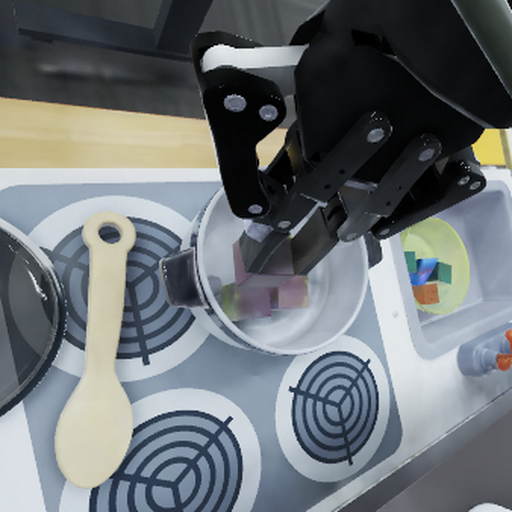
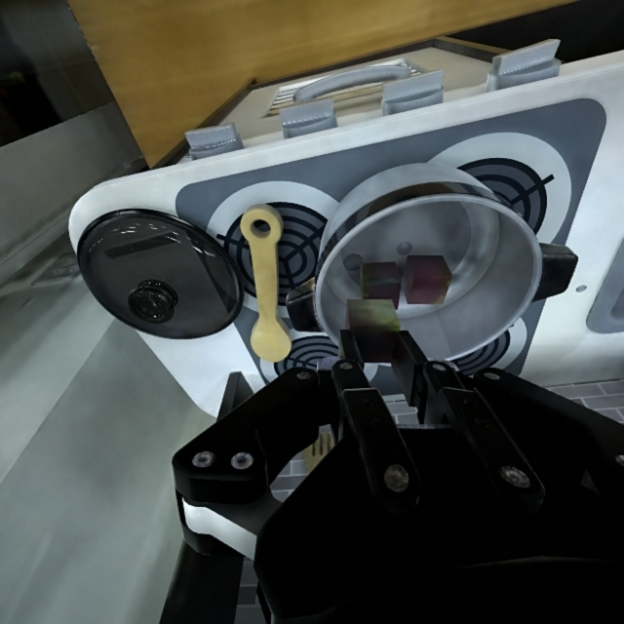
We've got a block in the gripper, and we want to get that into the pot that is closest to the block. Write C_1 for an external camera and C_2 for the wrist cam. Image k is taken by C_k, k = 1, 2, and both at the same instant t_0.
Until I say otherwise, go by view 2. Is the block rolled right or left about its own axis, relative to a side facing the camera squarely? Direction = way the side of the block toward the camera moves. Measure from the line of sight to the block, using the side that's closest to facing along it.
right
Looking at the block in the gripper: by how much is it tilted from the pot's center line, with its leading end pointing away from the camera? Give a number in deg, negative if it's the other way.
8
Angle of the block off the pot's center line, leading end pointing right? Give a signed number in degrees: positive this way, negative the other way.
-2
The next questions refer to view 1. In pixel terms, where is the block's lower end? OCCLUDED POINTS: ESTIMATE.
(254,266)
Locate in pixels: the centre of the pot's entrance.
(296,257)
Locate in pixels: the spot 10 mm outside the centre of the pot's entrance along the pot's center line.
(304,255)
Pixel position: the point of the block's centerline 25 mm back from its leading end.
(273,252)
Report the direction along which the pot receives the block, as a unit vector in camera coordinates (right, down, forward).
[-0.61, 0.14, 0.78]
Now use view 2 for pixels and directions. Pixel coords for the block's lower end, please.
(367,317)
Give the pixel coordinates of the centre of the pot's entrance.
(422,300)
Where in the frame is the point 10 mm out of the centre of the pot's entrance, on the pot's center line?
(426,312)
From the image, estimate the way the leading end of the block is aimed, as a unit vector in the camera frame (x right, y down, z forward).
[0.03, -0.57, 0.82]
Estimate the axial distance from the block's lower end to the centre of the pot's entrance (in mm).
5.7 mm
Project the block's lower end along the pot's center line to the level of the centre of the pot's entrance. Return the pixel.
(366,310)
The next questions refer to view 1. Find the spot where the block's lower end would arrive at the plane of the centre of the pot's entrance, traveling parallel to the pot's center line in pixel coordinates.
(250,267)
